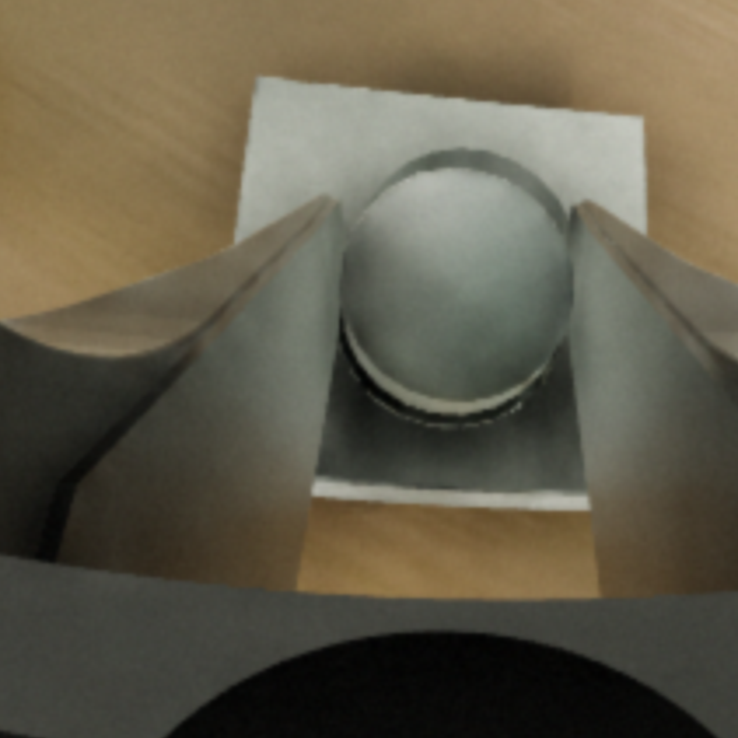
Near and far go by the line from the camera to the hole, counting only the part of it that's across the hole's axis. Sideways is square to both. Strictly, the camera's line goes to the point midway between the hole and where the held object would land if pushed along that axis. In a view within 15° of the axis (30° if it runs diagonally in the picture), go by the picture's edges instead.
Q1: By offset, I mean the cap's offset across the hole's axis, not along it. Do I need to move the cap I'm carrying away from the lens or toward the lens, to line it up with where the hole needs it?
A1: I need to move it away from the lens.
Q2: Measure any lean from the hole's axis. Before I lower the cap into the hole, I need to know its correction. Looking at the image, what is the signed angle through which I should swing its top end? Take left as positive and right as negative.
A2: -4°
